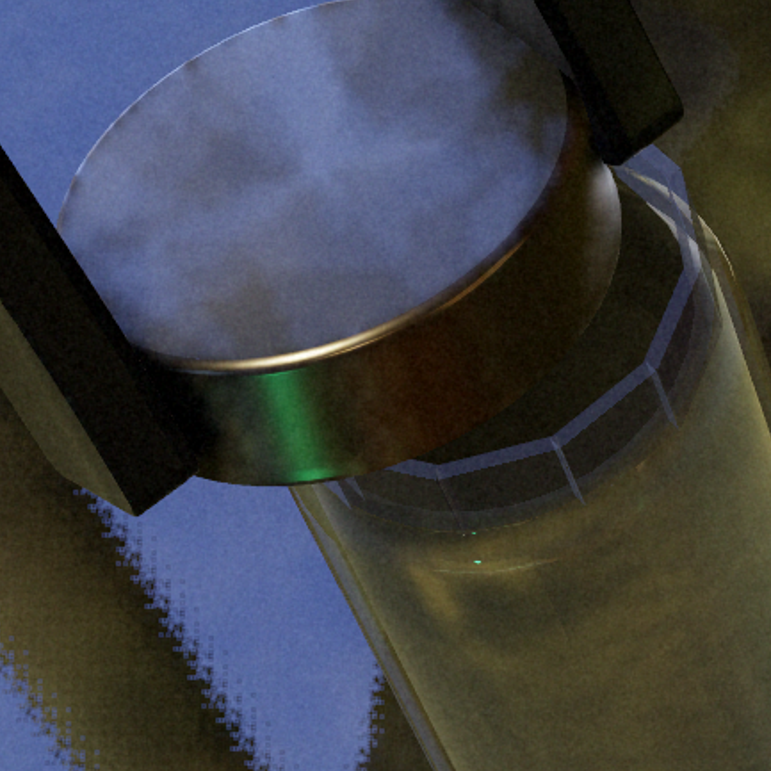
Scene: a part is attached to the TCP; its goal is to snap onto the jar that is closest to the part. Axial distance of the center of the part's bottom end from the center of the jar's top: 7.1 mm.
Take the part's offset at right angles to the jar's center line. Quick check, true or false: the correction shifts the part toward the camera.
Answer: False

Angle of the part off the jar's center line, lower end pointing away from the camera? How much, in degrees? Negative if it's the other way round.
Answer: -13.3

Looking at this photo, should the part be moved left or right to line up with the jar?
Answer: It should be moved right.

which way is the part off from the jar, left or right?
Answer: left
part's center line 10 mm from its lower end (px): (318, 196)
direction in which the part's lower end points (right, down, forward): [0.34, 0.68, 0.65]
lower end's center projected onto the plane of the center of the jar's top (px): (377, 334)
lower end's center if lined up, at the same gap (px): (446, 227)
